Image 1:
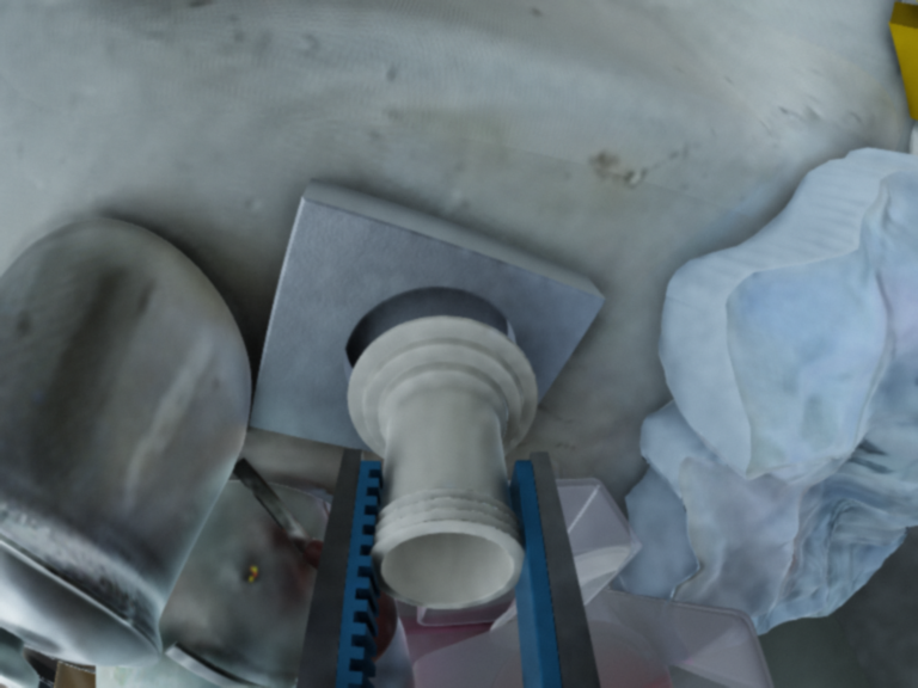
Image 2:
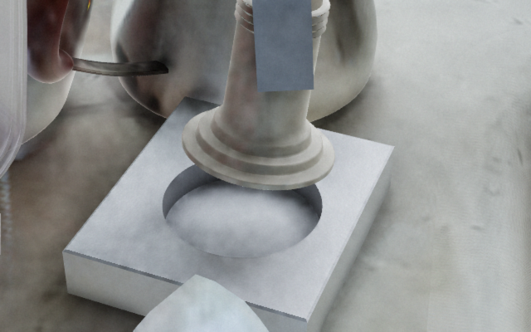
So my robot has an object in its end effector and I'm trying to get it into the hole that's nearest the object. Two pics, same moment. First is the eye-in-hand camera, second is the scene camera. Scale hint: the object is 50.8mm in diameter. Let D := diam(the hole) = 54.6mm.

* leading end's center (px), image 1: [443, 402]
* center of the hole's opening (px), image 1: [431, 363]
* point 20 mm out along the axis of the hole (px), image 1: [440, 407]
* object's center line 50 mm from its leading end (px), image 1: [446, 556]
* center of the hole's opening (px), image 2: [242, 202]
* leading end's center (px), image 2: [258, 148]
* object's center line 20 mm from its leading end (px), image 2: [267, 94]
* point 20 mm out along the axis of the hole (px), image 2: [242, 156]
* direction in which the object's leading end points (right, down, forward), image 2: [-0.15, 0.85, 0.51]
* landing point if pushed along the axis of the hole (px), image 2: [257, 203]
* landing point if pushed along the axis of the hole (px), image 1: [432, 350]
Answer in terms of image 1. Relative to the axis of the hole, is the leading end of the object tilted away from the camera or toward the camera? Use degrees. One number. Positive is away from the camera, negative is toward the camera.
9
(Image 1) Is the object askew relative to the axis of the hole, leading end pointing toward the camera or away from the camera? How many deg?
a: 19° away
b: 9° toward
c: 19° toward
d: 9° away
d
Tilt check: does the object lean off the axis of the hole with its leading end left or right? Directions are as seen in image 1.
right
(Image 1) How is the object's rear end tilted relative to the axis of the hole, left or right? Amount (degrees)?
left, 6°
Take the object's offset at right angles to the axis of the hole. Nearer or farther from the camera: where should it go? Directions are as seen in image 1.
farther
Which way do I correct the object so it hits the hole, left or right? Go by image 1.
left
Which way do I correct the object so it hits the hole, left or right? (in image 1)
left
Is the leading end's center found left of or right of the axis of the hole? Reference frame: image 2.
right
